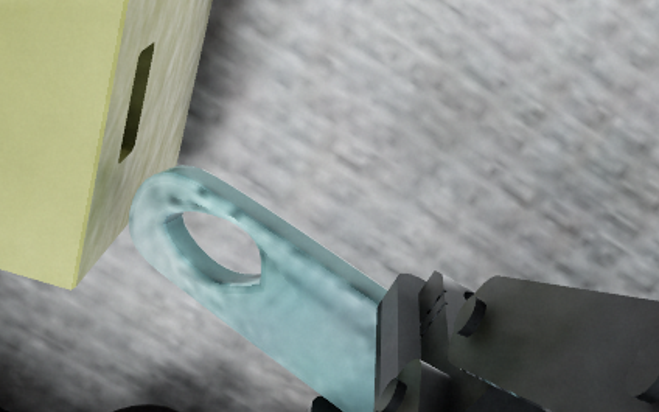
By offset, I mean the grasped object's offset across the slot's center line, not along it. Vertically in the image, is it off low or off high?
Low
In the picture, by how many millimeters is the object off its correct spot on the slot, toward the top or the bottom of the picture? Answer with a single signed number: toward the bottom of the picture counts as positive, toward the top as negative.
+14.1 mm
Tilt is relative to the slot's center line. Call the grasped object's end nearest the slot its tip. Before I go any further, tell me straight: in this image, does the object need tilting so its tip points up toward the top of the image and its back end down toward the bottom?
No
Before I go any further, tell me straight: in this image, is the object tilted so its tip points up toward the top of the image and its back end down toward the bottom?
Yes
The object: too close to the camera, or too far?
Too far
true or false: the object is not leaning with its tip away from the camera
false
